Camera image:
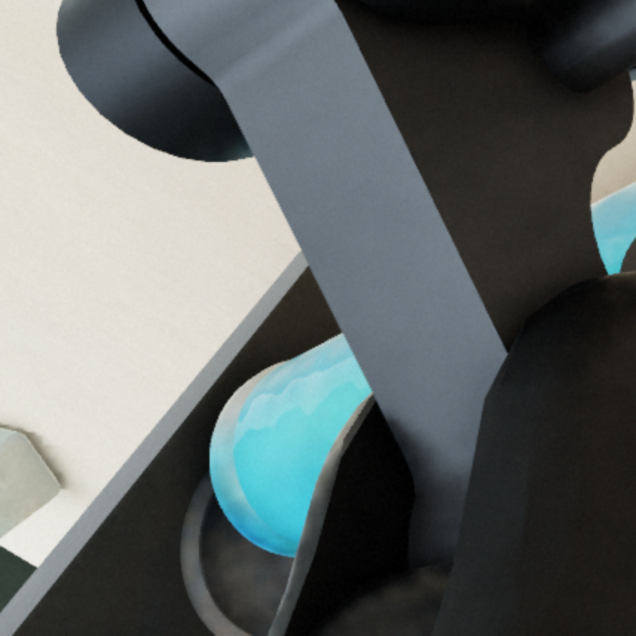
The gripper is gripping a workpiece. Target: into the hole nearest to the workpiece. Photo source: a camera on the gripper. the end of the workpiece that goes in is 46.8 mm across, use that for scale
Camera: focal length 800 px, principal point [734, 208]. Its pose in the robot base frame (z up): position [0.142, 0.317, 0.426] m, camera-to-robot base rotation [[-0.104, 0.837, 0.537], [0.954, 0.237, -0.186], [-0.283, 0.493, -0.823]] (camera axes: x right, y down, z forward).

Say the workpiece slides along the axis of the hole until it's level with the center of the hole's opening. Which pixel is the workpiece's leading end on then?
[296, 461]
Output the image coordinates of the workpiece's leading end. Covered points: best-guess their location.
[305, 457]
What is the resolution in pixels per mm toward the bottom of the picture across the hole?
4.2
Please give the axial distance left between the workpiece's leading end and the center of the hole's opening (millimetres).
4.4 mm
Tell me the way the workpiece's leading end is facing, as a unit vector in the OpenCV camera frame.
[-0.83, 0.40, 0.39]
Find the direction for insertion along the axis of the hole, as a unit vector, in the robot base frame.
[0.66, -0.75, 0.00]
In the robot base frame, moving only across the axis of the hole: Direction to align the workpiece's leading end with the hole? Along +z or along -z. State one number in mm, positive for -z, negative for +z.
-8.7
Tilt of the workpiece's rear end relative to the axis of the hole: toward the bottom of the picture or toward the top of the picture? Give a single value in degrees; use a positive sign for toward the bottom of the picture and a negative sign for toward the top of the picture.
-1
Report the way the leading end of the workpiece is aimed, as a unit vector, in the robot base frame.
[0.62, -0.77, 0.11]
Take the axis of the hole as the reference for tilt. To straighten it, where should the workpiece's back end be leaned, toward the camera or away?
It should be leaned toward the camera.
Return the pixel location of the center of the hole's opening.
[311, 529]
